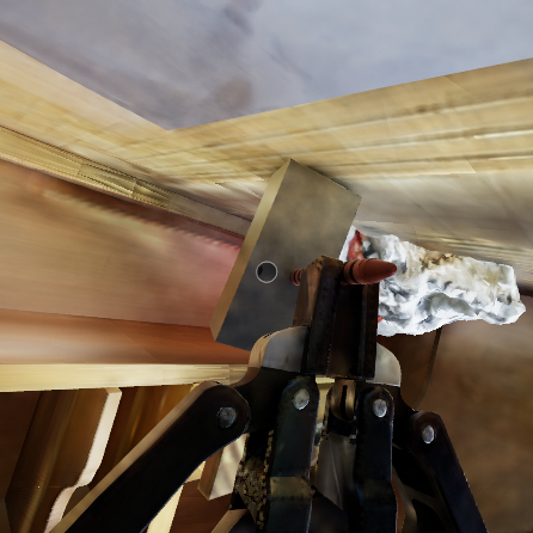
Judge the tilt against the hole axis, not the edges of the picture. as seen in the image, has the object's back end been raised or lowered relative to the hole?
it's been raised.
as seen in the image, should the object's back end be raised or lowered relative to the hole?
it should be lowered.
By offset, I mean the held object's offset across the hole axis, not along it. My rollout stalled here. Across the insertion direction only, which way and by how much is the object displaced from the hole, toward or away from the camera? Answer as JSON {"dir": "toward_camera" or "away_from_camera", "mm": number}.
{"dir": "away_from_camera", "mm": 14.7}
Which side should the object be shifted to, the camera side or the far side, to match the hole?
The camera side, 14.7 mm.
